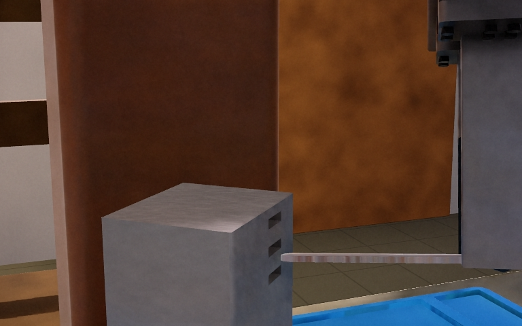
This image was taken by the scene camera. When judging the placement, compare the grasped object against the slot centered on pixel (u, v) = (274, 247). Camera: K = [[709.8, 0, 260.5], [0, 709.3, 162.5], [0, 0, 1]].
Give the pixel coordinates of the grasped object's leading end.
x=281, y=257
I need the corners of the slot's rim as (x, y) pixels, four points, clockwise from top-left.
x=268, y=247, x=280, y=238, x=280, y=247, x=268, y=257
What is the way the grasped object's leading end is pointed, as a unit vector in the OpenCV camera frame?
[-0.97, 0.02, 0.23]
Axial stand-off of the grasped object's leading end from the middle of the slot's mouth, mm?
1.7 mm
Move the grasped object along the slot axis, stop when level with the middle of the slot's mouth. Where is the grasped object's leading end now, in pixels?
x=276, y=256
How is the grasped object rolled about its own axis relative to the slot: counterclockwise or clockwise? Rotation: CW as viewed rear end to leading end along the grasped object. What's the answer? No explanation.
Clockwise
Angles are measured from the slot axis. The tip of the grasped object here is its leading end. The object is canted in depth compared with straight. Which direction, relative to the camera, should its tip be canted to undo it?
Away from the camera
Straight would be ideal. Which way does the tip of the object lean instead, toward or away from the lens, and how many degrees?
Toward the lens, 8°
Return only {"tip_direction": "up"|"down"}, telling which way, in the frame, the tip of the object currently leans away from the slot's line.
{"tip_direction": "down"}
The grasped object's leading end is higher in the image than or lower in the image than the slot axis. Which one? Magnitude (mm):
Lower, 2.9 mm
